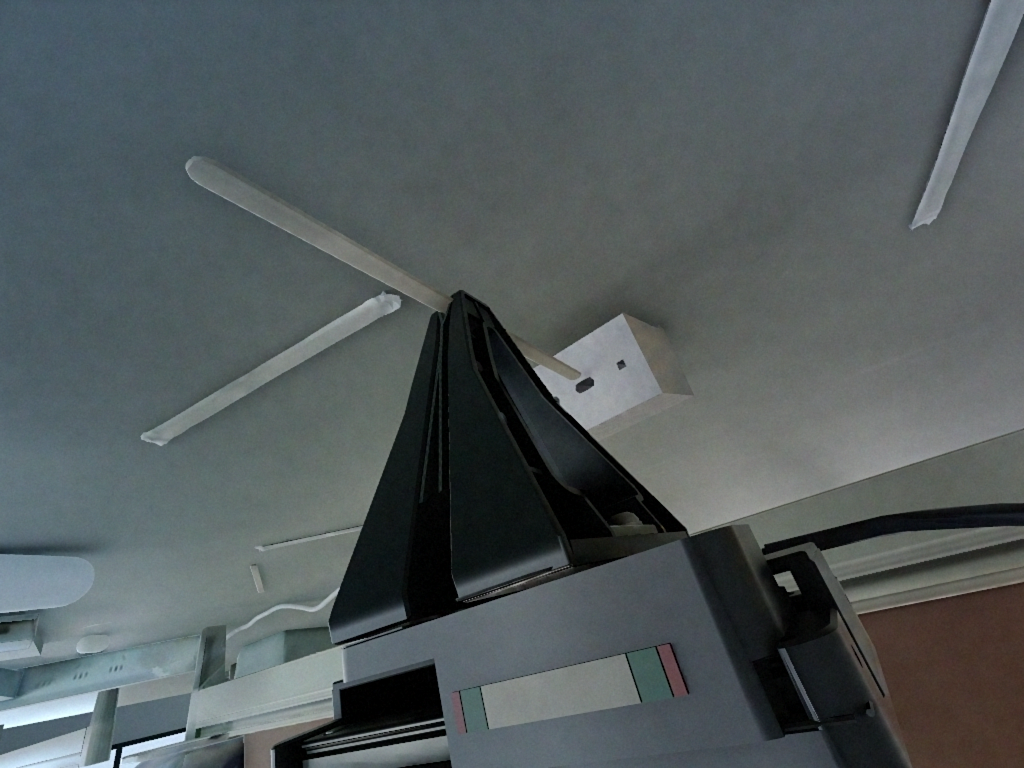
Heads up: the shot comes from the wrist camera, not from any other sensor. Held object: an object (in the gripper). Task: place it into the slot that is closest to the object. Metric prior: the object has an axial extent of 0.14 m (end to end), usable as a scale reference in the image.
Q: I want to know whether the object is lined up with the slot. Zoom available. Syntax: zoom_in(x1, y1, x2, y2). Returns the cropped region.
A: zoom_in(530, 310, 630, 410)
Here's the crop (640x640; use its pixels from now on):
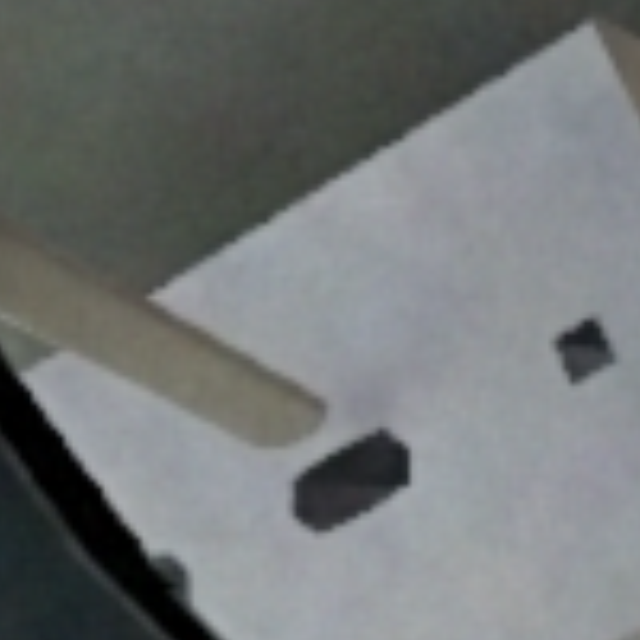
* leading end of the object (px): (304, 432)
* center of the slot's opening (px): (349, 481)
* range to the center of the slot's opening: 18.9 cm
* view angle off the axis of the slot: 26 degrees
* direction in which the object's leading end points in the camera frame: [0.56, 0.24, 0.79]
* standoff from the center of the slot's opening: 3.8 mm
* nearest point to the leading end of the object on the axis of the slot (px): (323, 479)
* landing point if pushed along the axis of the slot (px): (331, 435)
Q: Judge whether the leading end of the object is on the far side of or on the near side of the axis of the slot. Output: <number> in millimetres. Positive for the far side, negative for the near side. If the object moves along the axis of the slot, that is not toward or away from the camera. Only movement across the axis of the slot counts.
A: 1.6
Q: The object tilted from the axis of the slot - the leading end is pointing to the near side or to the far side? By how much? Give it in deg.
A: near side, 1 degree
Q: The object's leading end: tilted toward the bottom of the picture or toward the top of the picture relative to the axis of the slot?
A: down
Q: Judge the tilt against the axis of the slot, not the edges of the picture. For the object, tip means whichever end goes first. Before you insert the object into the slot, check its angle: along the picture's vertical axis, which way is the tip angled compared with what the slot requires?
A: Down
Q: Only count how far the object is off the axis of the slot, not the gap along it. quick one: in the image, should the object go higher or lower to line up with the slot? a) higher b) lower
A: b
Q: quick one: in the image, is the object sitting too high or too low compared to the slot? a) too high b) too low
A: a
